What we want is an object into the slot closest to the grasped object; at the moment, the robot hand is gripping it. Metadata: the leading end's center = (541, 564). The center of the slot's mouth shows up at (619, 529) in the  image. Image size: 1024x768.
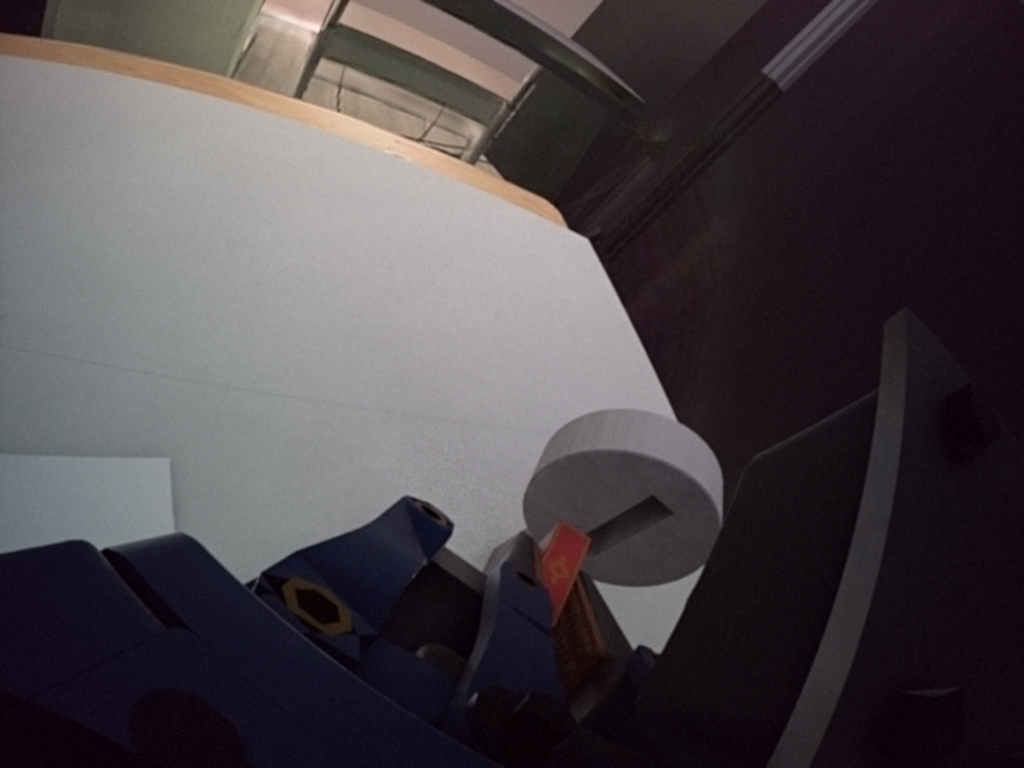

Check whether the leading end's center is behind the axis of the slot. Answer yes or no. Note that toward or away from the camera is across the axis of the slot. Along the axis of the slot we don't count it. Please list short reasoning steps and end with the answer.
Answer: Leading end at (541, 564), slot at (619, 529)
Gap along the axis ≈ 34.1 mm
Pushed straight in, it lands at (569, 490)
Its miss has a component of 24.1 px toward the viewer
Scale that way ≈ 1.85 px/mm
Offset = 24.1 / 1.85 = 13.0 mm
So: No

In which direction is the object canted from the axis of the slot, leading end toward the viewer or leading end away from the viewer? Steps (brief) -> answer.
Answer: Leading end at (541, 564)
10 mm back along its center line: (529, 588)
If it were straight, that would be at (531, 590)
The difference has a component of 1.5 px toward the viewer
At about 1.73 px/mm, that's 1.5 / 1.73 = 0.9 mm
Its rear end leans asin(0.9 / 10) = 5° that way, so its leading end points away from the viewer
So: Away

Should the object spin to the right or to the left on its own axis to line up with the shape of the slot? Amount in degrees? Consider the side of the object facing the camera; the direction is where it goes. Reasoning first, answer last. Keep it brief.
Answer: Across its leading end, its midline runs from (527, 555) to (555, 573)
Matched to the slot, that would run from (529, 554) to (553, 575)
So it's rolled about 12° to the left
So: 12 degrees right

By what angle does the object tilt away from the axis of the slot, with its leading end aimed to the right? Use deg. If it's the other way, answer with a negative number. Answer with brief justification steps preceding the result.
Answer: Leading end at (541, 564)
10 mm back along its center line: (529, 588)
If it were straight, that would be at (531, 590)
The difference has a component of 2.2 px to the left
At about 3.39 px/mm, that's 2.2 / 3.39 = 0.6 mm
Its rear end leans asin(0.6 / 10) = 3° that way, so its leading end points to the right
So: 3

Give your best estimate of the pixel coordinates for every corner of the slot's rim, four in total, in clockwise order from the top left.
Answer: (569, 542), (652, 494), (674, 513), (590, 557)

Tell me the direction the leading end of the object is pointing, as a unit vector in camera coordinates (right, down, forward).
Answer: [0.38, -0.43, 0.82]
